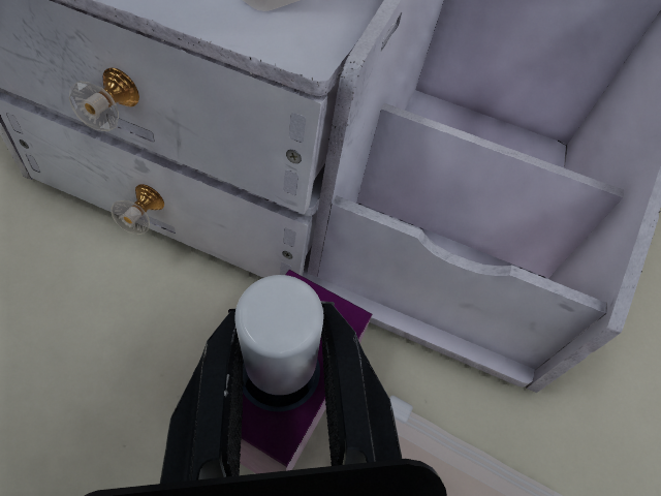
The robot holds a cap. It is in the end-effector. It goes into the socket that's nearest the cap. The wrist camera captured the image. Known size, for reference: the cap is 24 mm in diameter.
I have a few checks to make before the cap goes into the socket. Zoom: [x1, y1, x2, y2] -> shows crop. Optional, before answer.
[180, 230, 390, 440]
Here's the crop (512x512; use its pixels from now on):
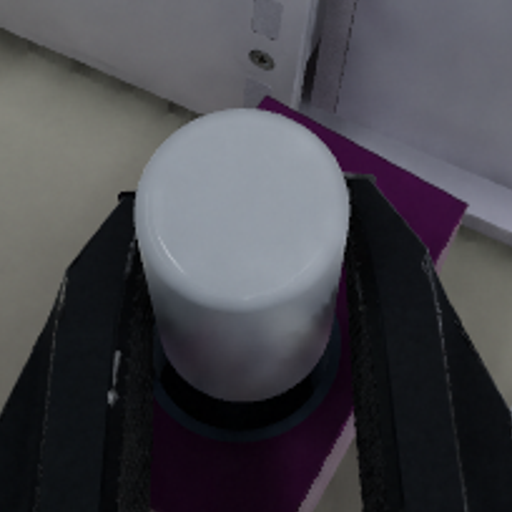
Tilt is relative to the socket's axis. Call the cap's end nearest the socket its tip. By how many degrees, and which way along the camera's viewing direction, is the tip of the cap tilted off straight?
7° away from the camera
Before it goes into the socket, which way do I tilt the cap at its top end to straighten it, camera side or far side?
Far side
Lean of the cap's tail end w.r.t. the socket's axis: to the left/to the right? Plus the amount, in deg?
2° left
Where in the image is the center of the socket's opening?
x=241, y=340
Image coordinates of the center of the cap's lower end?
x=246, y=313
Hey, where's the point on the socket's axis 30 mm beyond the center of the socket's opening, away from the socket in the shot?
x=252, y=247
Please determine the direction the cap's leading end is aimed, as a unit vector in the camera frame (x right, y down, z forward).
[-0.08, 0.49, 0.87]
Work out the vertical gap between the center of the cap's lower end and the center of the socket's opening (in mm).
7
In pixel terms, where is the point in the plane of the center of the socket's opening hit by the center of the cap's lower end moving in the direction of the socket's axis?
x=243, y=334
